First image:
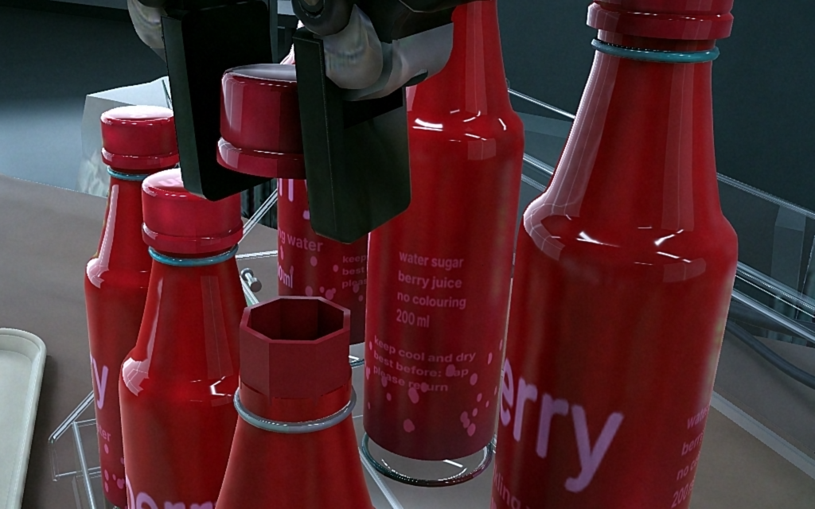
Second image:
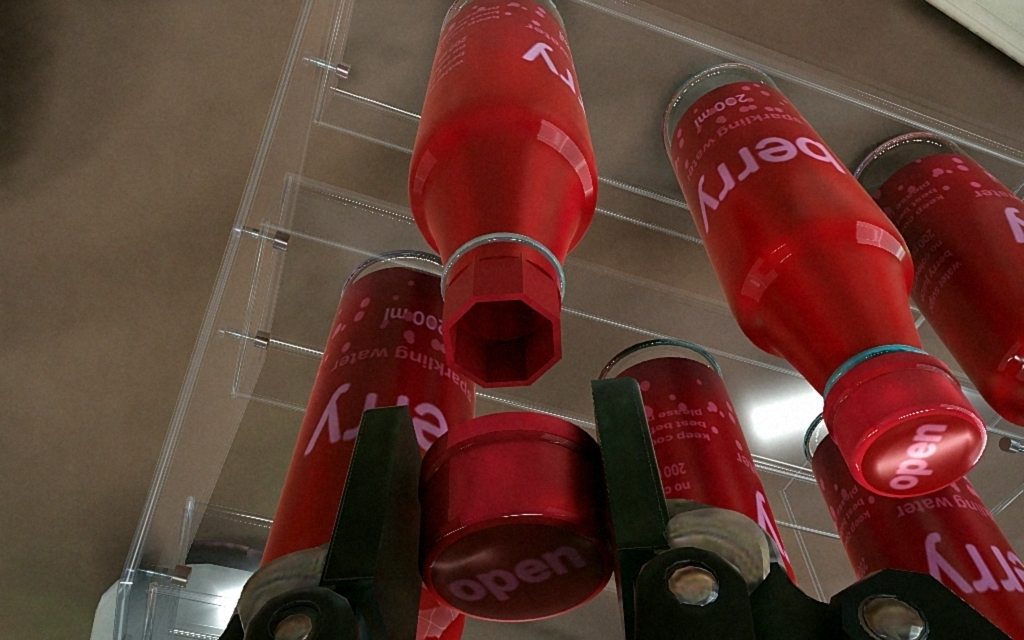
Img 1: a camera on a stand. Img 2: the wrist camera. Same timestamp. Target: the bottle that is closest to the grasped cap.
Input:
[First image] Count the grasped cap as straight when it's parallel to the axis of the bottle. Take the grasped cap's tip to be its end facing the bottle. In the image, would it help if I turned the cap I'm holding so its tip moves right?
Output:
Yes

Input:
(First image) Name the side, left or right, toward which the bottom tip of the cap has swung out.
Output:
left

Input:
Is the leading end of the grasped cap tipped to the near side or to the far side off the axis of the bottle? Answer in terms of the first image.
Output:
near side
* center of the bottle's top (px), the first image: [296, 318]
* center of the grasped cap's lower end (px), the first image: [292, 161]
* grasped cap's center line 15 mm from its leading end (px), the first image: [295, 85]
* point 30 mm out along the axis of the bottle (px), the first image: [296, 180]
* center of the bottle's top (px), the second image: [502, 342]
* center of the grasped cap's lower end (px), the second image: [513, 475]
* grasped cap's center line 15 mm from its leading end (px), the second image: [517, 560]
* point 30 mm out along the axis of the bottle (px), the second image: [501, 458]
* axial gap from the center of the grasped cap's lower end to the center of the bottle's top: 33.3 mm
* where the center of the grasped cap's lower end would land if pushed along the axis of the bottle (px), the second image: [511, 344]
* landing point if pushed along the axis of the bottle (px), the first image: [292, 315]

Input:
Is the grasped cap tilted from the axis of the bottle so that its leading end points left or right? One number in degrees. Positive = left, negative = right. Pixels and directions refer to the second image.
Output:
2

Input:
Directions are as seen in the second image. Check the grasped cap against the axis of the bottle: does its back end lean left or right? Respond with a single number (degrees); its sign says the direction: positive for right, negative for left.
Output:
2
